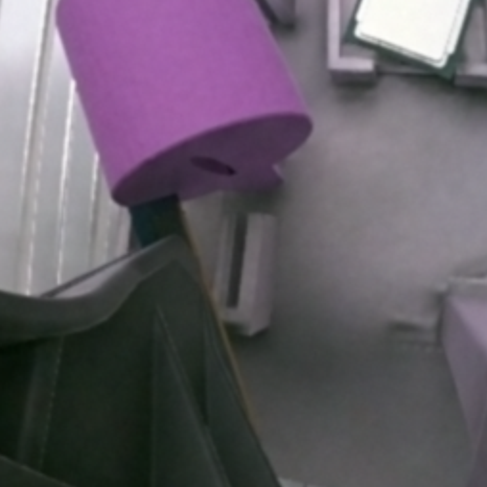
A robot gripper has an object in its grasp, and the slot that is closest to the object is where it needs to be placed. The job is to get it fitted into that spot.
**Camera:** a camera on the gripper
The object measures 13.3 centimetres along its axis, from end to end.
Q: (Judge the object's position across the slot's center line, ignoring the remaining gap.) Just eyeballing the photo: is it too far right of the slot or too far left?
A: It's too far left.
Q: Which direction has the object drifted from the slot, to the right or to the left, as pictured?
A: It has drifted to the left.
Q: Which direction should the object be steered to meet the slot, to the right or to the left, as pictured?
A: It should be steered to the right.
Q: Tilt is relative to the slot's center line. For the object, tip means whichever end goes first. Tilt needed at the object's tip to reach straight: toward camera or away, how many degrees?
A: Away, 12.9°
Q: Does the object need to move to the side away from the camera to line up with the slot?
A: Yes
